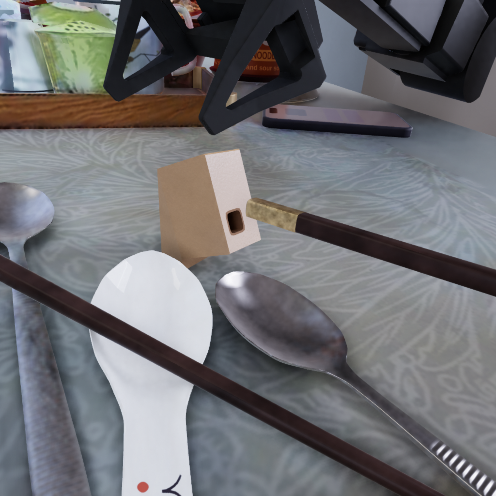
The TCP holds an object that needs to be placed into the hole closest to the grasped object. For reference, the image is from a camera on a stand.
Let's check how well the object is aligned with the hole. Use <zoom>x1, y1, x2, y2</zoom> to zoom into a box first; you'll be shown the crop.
<zoom>200, 100, 370, 270</zoom>
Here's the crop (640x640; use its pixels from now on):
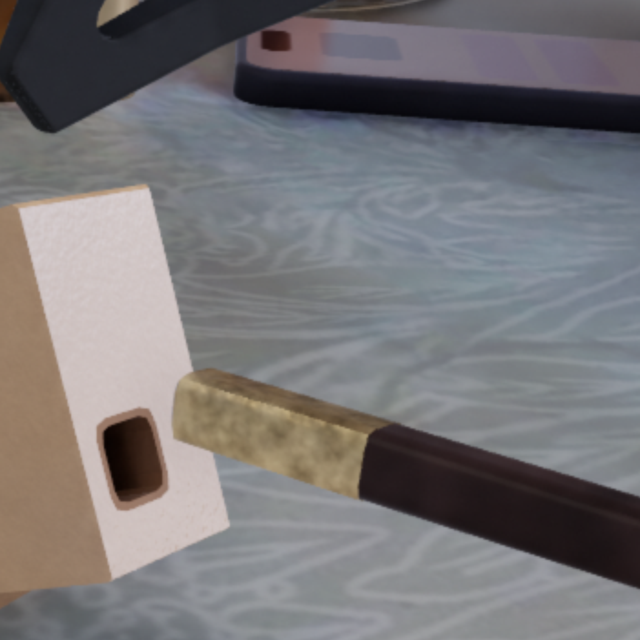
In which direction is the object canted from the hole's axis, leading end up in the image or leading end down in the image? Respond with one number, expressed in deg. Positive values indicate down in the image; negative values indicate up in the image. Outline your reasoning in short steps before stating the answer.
Leading end at (187, 401)
30 mm back along its center line: (456, 485)
If it were straight, that would be at (452, 351)
The difference has a component of 133.1 px down in the image
At about 11.28 px/mm, that's 133.1 / 11.28 = 11.8 mm
Its back end leans asin(11.8 / 30) = 23° that way, so its leading end points up in the image
Answer: -23
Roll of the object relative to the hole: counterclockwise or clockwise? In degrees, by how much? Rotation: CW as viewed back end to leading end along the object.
3° clockwise
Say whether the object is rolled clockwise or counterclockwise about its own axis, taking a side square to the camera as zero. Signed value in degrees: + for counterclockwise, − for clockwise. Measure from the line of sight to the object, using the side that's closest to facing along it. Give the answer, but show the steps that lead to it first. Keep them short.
Across its leading end, its midline runs from (183, 435) to (191, 367)
Square to the camera, that would run from (177, 435) to (198, 367)
So it's rolled about 18° counterclockwise
Answer: 18
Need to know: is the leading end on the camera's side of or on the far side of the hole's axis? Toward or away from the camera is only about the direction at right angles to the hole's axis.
Camera's side
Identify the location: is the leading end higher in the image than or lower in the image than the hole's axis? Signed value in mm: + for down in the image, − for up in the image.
-4.9
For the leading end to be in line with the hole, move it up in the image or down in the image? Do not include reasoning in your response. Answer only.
Down
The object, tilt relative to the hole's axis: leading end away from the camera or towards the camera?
Towards
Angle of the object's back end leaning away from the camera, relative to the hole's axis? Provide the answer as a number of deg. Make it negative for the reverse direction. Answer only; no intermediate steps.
3
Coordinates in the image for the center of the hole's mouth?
(133, 458)
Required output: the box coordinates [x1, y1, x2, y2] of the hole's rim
[99, 412, 166, 506]
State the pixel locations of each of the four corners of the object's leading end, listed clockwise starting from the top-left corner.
(171, 372), (211, 363), (203, 429), (162, 441)
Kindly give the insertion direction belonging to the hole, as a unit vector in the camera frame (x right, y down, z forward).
[-0.77, 0.08, 0.63]
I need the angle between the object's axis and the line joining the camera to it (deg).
58
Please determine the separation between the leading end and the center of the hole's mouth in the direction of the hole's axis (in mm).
14.3
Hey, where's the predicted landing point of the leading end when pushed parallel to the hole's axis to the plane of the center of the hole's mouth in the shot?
(82, 421)
